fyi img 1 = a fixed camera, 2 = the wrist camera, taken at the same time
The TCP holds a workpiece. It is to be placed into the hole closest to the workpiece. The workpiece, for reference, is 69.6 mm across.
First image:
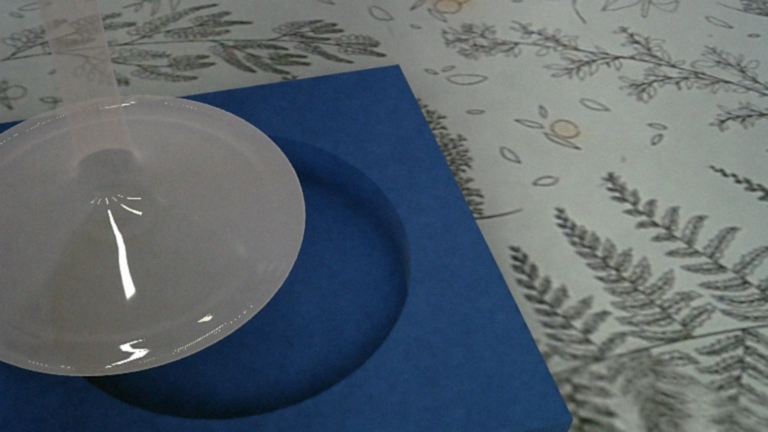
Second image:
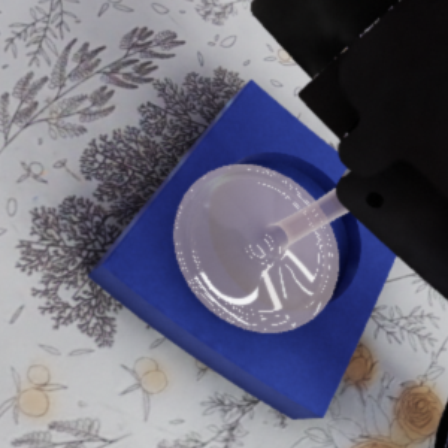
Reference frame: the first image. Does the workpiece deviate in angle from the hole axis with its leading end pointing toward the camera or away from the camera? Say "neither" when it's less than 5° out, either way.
neither
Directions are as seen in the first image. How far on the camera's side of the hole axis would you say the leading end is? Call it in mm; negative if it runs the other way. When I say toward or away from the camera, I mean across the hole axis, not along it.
-8.2
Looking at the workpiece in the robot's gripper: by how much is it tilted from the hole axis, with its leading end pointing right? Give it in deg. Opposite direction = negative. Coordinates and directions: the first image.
0
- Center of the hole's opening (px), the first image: [229, 256]
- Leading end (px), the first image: [121, 222]
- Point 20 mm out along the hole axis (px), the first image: [220, 184]
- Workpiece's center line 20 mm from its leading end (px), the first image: [102, 144]
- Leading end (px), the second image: [258, 247]
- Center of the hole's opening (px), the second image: [288, 229]
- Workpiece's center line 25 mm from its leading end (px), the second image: [287, 231]
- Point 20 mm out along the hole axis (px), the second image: [312, 216]
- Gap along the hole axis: 6.1 mm
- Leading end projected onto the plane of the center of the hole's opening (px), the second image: [251, 250]
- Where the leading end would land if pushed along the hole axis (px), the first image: [126, 243]
